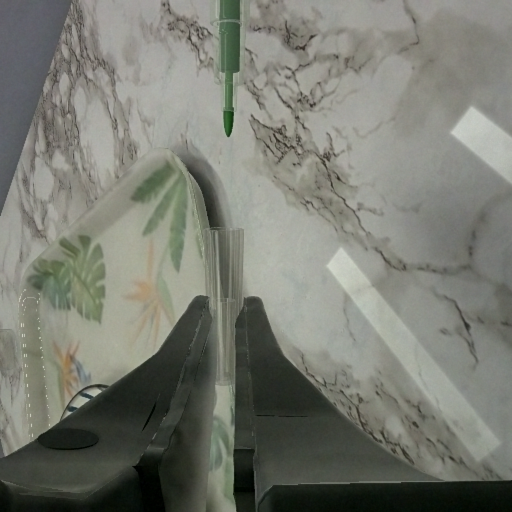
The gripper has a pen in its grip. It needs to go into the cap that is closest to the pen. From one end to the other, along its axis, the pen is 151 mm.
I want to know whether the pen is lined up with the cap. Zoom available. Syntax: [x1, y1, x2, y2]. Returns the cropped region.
[90, 40, 350, 300]
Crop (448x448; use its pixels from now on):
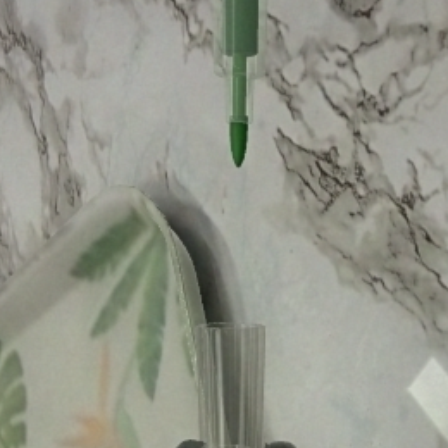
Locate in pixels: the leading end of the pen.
(238, 167)
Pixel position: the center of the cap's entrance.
(230, 325)
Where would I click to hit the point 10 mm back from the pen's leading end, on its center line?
(239, 96)
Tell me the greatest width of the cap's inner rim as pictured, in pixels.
56
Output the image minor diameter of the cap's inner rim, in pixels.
5
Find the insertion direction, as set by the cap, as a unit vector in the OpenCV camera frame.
[-0.01, 0.99, 0.13]
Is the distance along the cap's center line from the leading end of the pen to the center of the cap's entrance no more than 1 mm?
no
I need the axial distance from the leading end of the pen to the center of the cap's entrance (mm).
23.2
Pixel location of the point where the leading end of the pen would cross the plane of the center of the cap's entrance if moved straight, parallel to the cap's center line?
(238, 327)
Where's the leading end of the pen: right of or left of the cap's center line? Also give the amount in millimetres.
1.1 mm right
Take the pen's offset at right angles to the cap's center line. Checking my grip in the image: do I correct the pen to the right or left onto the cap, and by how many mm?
Left, 1.1 mm
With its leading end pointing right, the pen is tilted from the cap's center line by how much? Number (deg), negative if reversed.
-1
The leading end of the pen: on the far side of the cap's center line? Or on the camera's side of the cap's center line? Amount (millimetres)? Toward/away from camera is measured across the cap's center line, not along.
Unclear from this view: probably between 14.0 mm to the camera's side and 1.0 mm to the camera's side. I'd look again from closer, or from another side.
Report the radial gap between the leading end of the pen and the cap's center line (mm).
3.1
